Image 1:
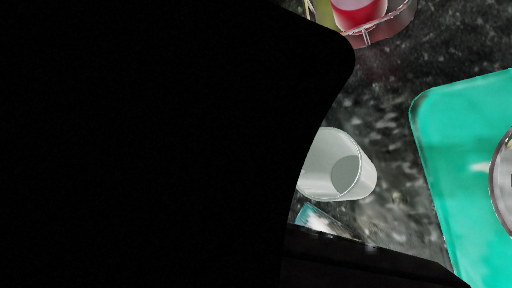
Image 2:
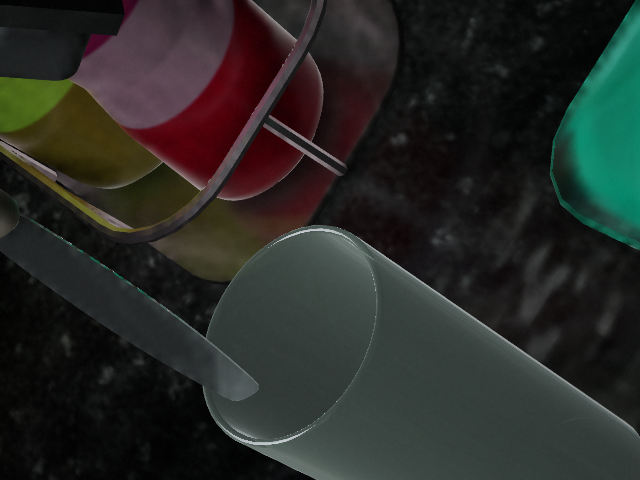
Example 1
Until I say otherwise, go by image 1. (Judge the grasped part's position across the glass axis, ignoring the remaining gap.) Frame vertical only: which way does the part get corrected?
Toward the top
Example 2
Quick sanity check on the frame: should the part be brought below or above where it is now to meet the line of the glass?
Above
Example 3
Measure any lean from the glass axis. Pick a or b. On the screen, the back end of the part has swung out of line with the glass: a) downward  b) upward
a
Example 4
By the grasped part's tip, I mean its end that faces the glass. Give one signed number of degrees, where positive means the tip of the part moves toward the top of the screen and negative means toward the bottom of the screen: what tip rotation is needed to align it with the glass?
-6
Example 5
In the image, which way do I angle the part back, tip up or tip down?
Tip down
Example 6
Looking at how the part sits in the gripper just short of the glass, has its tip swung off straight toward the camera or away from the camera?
Its tip has swung 7° away from the camera.
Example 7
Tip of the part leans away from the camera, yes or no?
Yes
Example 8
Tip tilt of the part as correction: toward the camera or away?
As correction, the tip should be tilted 7° toward the camera.
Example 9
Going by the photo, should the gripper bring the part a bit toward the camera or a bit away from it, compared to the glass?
A bit toward the camera, 17.0 mm.
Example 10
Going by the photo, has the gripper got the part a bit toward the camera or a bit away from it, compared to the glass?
A bit away from the camera, 17.0 mm.
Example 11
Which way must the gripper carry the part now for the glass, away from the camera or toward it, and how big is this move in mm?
Toward the camera, 17.0 mm.
